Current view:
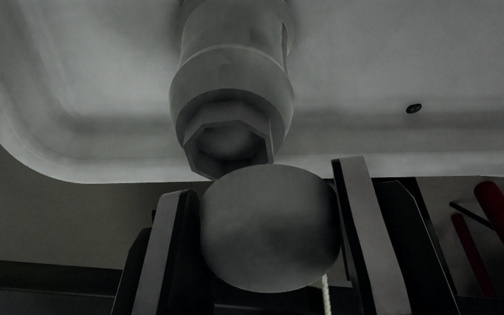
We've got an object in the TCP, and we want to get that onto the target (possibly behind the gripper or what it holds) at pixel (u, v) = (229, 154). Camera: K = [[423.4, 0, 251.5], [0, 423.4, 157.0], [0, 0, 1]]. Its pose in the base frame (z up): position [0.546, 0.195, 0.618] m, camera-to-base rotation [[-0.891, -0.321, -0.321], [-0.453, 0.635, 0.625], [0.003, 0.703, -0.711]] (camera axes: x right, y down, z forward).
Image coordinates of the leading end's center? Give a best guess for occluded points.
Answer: (269, 215)
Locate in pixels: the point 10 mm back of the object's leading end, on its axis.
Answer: (270, 252)
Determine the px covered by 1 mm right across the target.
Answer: 3.7
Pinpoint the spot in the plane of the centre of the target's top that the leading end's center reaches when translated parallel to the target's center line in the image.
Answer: (266, 140)
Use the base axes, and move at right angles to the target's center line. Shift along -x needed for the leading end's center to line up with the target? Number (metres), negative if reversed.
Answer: -0.0066
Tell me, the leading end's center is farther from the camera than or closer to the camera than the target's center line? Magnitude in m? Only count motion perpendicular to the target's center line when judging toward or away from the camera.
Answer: 0.0052 m closer
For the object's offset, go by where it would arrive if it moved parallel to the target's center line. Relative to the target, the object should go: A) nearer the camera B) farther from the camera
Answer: B
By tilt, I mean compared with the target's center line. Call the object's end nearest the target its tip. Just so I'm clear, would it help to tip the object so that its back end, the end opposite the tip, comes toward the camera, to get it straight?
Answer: No
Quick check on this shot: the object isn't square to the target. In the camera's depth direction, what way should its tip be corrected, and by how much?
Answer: Toward the camera, 2°
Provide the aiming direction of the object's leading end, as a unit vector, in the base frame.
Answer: [-0.03, 0.03, -1.00]
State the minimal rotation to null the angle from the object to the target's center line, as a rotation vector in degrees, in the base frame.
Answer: [-2, -2, 0]
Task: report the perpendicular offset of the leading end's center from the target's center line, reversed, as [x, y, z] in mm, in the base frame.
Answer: [6.6, 9.0, 0.0]
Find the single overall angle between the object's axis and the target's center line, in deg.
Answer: 2
